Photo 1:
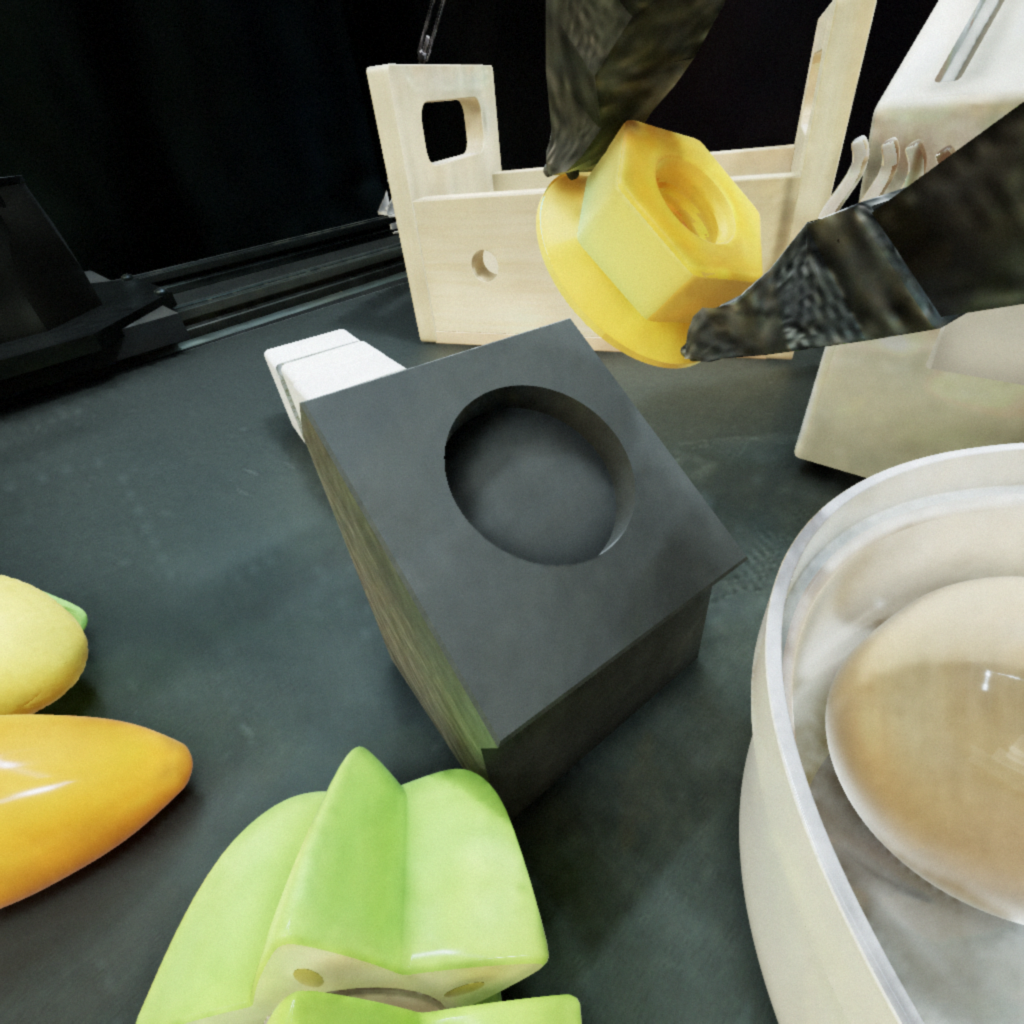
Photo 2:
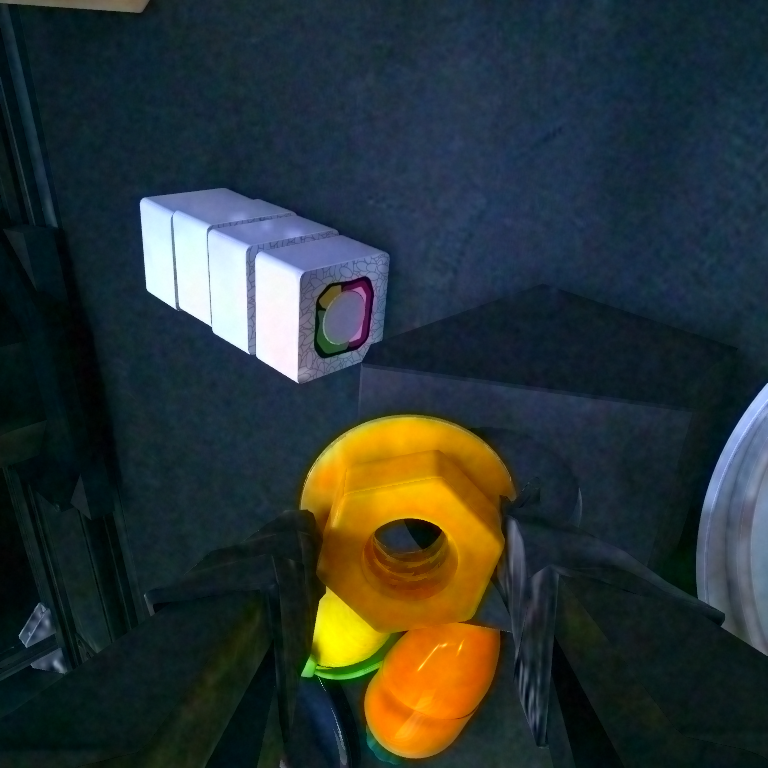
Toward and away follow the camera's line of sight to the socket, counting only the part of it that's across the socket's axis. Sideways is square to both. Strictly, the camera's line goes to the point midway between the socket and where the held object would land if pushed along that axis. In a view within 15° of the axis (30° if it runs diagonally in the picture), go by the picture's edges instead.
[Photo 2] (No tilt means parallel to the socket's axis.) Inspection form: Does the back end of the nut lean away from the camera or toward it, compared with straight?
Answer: The back end leans 5° toward the camera.

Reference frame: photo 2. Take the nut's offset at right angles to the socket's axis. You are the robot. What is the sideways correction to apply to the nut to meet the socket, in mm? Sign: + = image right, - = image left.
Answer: +14.0 mm

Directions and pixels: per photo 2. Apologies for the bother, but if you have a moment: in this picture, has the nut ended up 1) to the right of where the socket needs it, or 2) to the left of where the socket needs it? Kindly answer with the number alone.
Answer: 2

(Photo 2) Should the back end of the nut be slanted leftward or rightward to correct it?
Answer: It should be slanted leftward.

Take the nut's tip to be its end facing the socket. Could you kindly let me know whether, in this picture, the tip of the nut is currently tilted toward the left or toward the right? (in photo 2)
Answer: The tip is tilted toward the left.

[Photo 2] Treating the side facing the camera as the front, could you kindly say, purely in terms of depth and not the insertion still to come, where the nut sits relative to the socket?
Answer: In front of it

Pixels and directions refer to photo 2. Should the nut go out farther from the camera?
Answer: Yes

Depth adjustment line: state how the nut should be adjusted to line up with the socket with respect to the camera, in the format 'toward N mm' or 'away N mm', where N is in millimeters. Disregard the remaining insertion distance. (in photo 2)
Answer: away 15.3 mm
